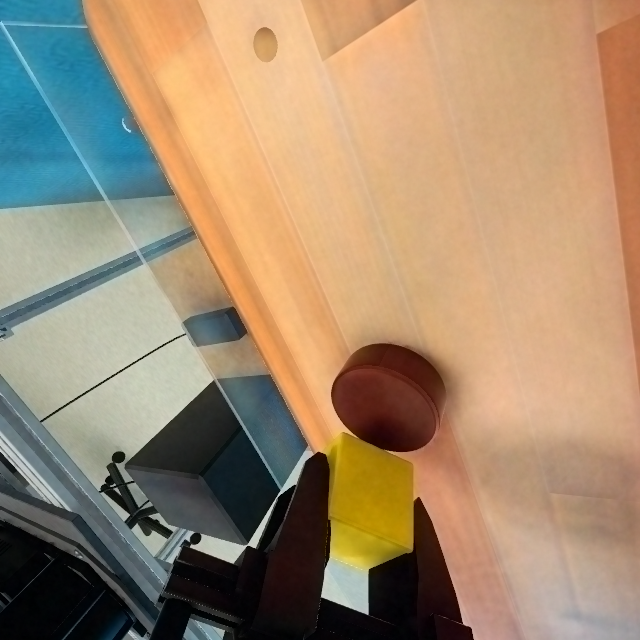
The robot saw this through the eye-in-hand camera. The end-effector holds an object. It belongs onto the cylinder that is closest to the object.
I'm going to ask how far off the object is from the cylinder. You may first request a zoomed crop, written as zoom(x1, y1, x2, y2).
zoom(250, 340, 510, 600)
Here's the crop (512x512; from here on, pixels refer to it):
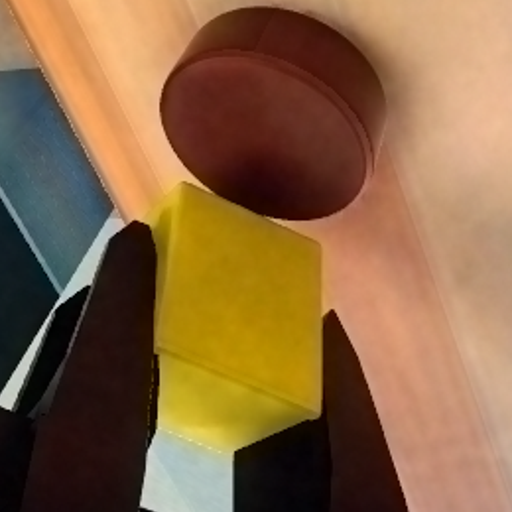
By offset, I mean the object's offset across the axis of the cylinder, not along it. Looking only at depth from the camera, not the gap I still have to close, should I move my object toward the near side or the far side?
Toward the near side.
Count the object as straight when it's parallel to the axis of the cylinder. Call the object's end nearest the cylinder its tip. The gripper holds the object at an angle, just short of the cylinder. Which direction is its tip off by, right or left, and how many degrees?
Left, 15 degrees
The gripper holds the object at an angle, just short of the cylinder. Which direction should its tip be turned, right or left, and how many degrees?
Right, 15 degrees
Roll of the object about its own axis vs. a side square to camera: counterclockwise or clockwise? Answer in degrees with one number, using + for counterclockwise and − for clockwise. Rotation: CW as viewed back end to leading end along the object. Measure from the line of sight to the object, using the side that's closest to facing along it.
-26
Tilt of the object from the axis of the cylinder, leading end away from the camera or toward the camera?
Toward
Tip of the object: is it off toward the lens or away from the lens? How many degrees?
Toward the lens, 4°
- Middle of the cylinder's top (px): (257, 143)
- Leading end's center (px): (215, 241)
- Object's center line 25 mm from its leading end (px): (197, 380)
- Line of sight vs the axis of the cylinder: 48°
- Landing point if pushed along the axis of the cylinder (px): (235, 196)
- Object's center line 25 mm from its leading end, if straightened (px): (161, 360)
